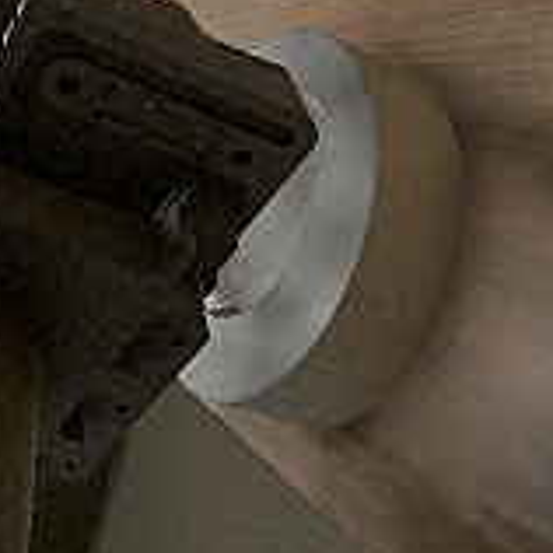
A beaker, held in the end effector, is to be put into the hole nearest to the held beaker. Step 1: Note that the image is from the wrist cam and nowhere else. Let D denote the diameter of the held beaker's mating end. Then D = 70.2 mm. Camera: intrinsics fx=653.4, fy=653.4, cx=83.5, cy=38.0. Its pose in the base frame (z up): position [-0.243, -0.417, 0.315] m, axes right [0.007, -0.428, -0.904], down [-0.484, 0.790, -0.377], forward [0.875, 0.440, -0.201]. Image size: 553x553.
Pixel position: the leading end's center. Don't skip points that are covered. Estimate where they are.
(259, 200)

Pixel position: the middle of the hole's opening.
(240, 198)

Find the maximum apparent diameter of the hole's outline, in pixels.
234 px

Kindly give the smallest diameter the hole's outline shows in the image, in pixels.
119 px

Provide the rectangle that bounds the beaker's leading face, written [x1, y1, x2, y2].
[199, 98, 331, 312]

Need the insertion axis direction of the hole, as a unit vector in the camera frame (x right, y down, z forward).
[0.90, 0.38, 0.20]

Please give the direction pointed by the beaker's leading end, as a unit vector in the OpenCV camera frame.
[0.87, 0.49, 0.01]

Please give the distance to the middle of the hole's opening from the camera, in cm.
22.7 cm

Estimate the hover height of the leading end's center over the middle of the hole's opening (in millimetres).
7.4 mm

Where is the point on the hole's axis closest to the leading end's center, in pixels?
(221, 190)

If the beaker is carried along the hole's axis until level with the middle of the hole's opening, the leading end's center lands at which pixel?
(281, 208)

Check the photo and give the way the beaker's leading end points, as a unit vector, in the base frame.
[-0.22, 0.02, -0.97]

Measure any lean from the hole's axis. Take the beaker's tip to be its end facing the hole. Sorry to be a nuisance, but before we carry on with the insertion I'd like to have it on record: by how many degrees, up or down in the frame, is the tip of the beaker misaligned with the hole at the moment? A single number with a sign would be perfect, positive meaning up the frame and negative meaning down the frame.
-8.1°

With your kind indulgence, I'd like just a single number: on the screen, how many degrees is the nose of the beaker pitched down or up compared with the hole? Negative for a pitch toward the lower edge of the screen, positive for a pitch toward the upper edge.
-8.1°

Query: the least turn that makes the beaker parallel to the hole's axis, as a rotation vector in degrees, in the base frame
[-1, -13, 0]

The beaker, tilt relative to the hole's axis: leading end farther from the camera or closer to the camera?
closer

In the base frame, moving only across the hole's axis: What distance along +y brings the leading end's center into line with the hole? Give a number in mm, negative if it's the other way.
14.9

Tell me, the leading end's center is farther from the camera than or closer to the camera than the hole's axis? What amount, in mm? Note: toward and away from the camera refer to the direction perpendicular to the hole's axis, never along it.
Unclear from this view: somewhere between 33.0 mm closer and 23.0 mm closer. I'd look again from closer, or from another side.

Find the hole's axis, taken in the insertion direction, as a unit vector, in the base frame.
[0.00, 0.00, -1.00]
